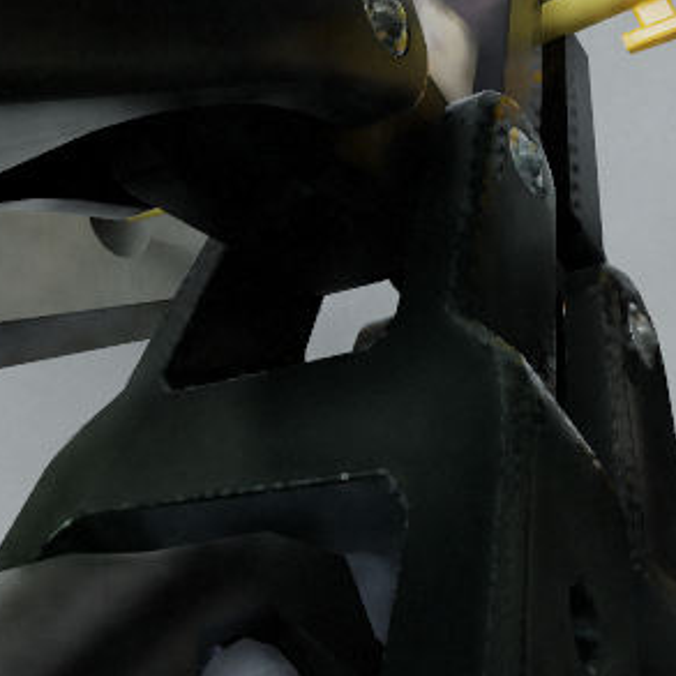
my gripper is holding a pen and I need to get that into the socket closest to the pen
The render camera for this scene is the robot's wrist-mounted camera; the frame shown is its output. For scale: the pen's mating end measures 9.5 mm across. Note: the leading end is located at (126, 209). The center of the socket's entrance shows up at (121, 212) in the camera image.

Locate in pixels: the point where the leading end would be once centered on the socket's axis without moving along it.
(142, 202)

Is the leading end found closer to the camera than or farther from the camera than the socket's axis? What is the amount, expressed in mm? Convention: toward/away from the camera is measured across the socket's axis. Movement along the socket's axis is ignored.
4.3 mm closer

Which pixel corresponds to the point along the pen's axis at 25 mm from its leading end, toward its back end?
(248, 150)

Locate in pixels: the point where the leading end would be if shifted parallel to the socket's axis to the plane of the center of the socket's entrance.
(104, 220)

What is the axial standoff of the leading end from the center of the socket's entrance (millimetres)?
4.8

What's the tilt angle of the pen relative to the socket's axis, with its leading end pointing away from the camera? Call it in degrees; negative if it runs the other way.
1

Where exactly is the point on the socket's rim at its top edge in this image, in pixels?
(104, 171)

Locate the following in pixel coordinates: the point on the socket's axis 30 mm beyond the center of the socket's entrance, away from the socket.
(263, 143)

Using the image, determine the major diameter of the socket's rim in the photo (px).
90

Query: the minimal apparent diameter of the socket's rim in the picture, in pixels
61

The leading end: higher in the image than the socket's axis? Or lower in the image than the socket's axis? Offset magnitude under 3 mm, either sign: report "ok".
ok
